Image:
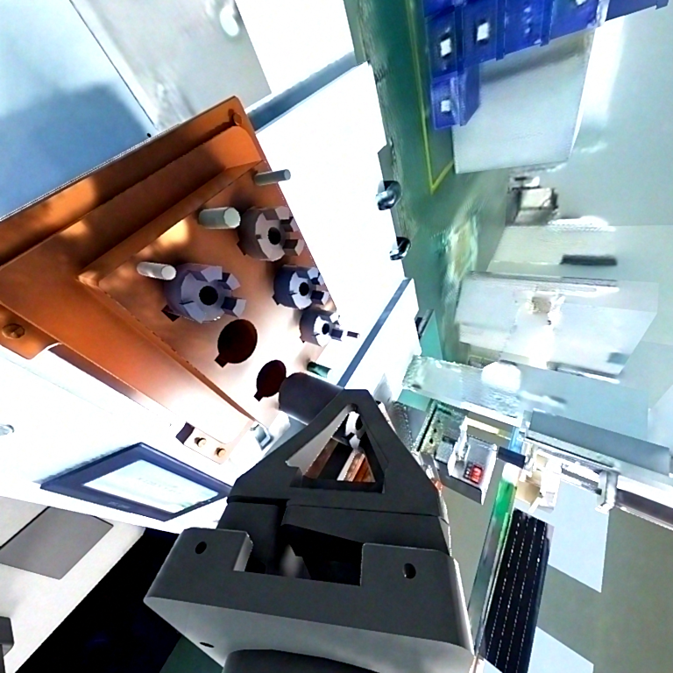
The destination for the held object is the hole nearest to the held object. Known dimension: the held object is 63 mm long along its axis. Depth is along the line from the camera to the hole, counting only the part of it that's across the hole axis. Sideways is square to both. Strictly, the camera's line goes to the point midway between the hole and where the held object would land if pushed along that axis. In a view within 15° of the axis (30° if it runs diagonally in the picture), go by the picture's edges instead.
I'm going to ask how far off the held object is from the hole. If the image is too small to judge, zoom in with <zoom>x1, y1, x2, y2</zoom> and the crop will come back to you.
<zoom>190, 280, 390, 480</zoom>
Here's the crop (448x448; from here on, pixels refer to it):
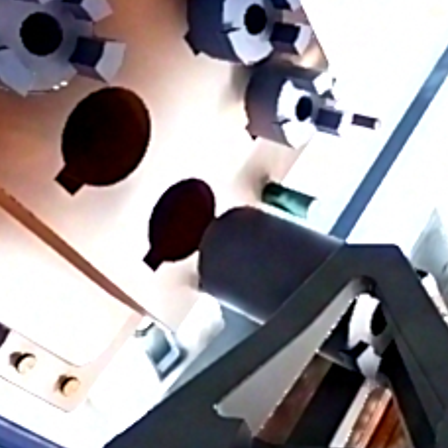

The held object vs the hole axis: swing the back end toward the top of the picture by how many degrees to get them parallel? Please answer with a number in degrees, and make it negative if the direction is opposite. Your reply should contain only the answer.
0

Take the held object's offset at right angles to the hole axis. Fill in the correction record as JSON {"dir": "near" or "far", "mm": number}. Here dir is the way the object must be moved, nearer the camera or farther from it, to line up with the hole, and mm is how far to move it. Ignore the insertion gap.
{"dir": "far", "mm": 7.1}

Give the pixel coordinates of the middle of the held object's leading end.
(232, 250)

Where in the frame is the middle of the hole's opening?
(180, 225)

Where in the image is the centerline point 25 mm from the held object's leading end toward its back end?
(297, 279)

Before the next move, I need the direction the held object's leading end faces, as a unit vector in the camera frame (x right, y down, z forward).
[-0.79, -0.20, 0.58]

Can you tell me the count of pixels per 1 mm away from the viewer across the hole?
2.2

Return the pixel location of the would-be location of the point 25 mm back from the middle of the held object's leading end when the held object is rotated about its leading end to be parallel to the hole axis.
(297, 279)
